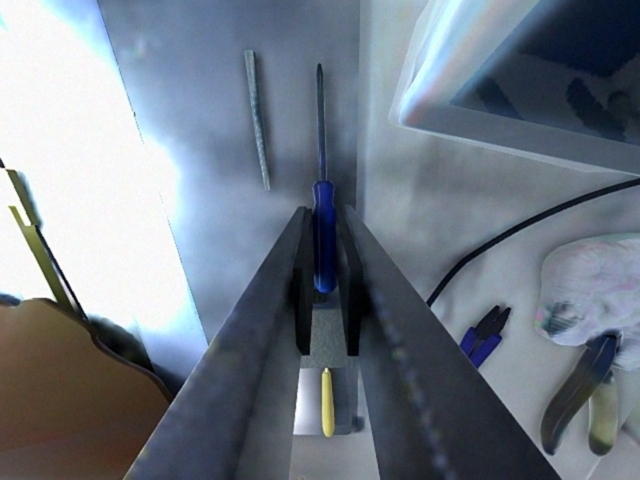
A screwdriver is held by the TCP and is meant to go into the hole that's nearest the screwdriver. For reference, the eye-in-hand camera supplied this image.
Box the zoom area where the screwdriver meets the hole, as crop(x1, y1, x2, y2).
crop(260, 190, 380, 310)
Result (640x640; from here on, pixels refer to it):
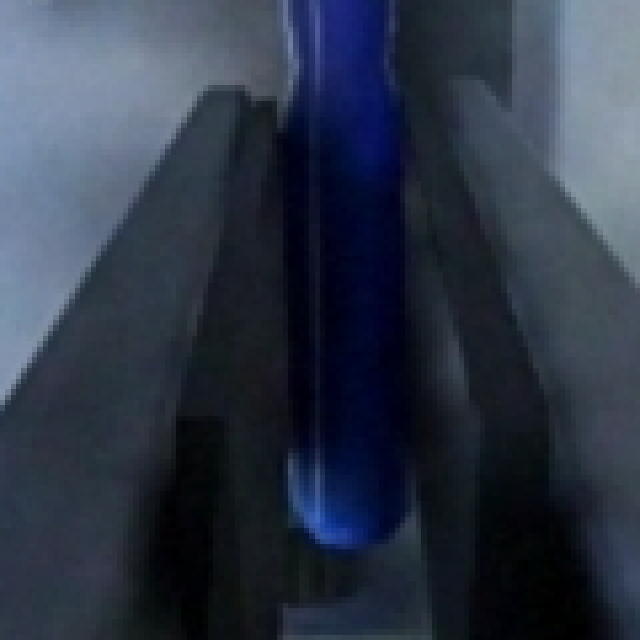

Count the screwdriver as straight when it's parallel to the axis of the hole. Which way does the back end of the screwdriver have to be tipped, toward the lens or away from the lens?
Toward the lens

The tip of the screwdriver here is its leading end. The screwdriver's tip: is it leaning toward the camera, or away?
toward

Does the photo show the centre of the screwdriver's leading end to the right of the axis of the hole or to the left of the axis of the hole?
right

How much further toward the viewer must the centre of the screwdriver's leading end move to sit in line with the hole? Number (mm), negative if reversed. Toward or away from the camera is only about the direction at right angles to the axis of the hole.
-0.2
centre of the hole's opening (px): (309, 563)
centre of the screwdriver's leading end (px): (356, 529)
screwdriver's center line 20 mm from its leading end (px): (349, 312)
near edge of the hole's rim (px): (310, 607)
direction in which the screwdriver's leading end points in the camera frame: [0.04, 0.99, 0.16]
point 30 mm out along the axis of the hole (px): (294, 252)
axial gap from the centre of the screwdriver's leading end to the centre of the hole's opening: 3.5 mm
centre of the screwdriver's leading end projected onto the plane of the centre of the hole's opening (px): (357, 562)
